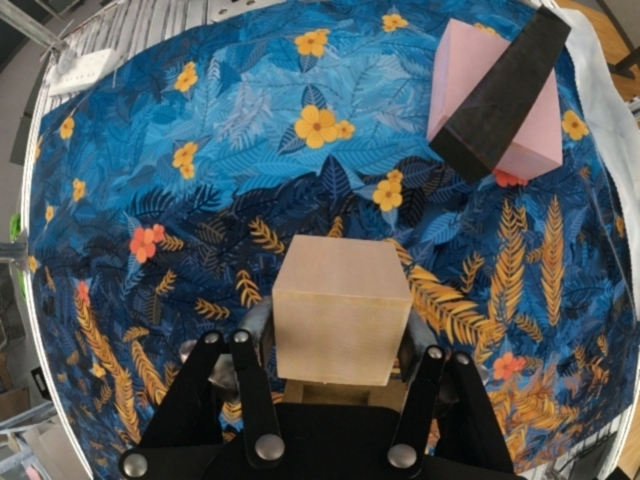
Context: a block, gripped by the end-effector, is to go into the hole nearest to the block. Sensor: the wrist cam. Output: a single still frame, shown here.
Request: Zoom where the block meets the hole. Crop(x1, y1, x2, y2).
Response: crop(130, 150, 460, 480)
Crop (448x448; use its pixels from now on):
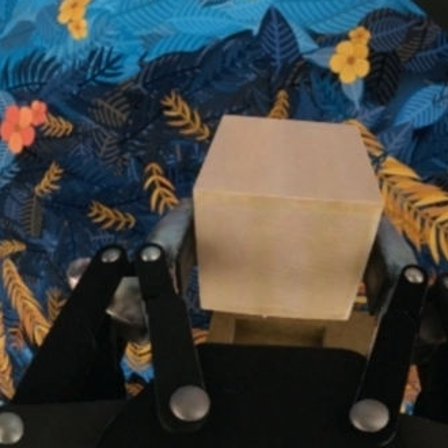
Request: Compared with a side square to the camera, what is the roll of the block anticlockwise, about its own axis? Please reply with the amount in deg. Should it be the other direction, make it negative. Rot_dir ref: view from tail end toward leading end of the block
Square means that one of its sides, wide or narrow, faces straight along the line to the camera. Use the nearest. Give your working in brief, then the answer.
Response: Across its leading end, its midline runs from (212, 260) to (342, 270)
Square to the camera, that would run from (213, 258) to (342, 272)
So it's rolled about 2° anticlockwise
Answer: +2
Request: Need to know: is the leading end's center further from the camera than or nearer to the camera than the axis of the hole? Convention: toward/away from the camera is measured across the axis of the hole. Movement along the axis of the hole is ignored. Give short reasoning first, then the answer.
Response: Leading end at (277, 266), hole at (277, 359)
Gap along the axis ≈ 89.4 mm
Pushed straight in, it lands at (266, 367)
Its miss has a component of 9.7 px nearer to the camera
Scale that way ≈ 1.3 px/mm
Offset = 9.7 / 1.3 = 7.5 mm
Answer: nearer
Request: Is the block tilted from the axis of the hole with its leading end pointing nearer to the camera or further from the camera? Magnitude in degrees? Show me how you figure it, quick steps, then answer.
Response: Leading end at (277, 266)
50 mm back along its center line: (288, 174)
If it were straight, that would be at (287, 171)
The difference has a component of 2.7 px nearer to the camera
At about 1.29 px/mm, that's 2.7 / 1.29 = 2.1 mm
Its tail end leans asin(2.1 / 50) = 2° that way, so its leading end points further from the camera
Answer: further, 2°
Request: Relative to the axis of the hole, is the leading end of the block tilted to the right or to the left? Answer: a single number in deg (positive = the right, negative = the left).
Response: -1
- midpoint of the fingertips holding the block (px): (283, 216)
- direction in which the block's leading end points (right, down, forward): [-0.05, 0.91, 0.41]
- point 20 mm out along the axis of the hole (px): (280, 341)
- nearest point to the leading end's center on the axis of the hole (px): (292, 257)
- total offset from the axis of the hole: 9.6 mm
